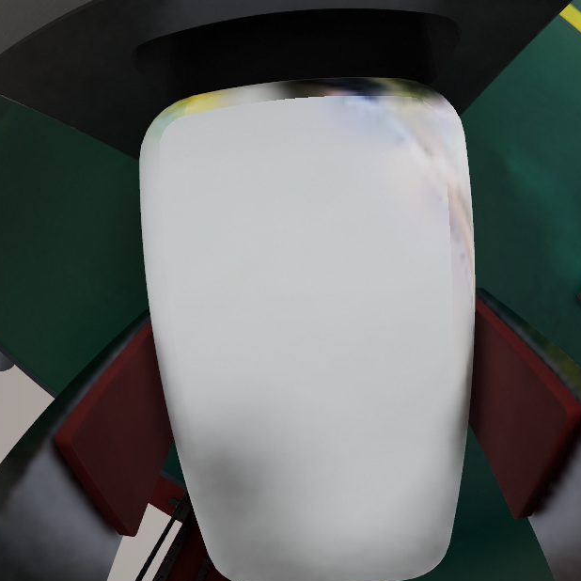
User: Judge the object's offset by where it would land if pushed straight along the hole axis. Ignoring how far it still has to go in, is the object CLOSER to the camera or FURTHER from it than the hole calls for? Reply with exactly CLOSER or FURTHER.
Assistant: FURTHER
